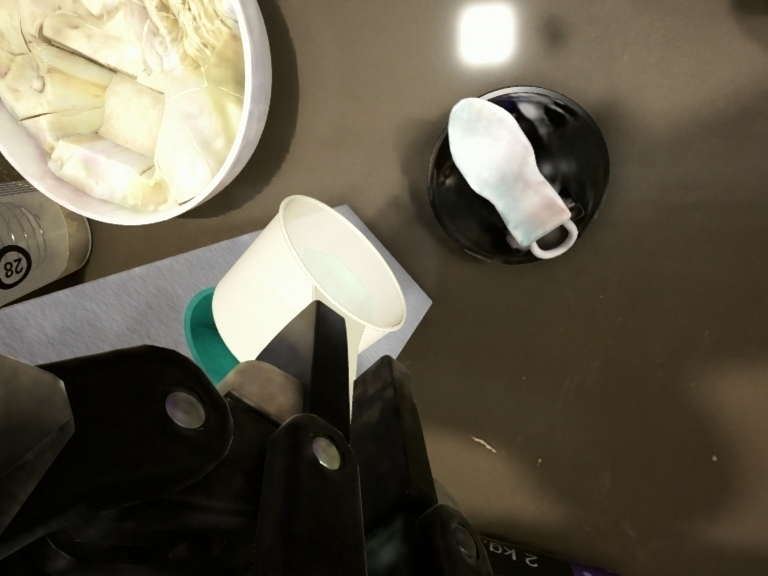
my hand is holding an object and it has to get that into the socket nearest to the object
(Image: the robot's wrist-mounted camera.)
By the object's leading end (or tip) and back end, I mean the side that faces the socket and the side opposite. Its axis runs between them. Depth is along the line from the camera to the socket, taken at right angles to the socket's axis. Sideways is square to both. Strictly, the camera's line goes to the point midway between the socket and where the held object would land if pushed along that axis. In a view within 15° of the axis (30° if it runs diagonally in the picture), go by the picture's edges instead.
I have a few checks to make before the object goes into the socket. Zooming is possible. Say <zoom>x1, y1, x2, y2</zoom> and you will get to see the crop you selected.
<zoom>140, 200, 400, 460</zoom>
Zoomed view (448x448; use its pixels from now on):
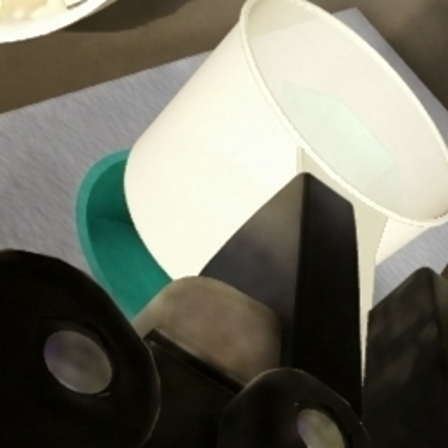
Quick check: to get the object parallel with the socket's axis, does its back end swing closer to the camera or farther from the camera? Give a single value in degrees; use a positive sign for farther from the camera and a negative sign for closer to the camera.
-1
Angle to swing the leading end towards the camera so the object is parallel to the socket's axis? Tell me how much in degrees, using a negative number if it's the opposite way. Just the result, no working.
-1
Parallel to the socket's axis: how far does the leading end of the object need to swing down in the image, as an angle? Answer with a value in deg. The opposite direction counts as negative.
1
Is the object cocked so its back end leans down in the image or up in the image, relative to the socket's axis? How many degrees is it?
Down, 1°
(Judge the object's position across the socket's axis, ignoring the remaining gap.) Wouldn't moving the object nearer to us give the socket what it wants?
No
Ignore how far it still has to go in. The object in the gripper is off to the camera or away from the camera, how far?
To the camera, 2 mm.
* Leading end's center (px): (224, 227)
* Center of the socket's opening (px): (199, 254)
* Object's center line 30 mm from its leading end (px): (333, 128)
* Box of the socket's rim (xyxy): [86, 157, 294, 362]
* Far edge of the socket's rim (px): (248, 207)
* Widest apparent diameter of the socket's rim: 248 px
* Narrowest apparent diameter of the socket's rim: 156 px
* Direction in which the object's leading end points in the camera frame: [-0.71, 0.60, 0.37]
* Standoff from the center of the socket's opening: 10 mm
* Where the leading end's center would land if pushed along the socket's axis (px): (193, 256)
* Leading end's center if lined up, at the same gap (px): (230, 224)
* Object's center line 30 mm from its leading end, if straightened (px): (330, 127)
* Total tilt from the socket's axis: 1°
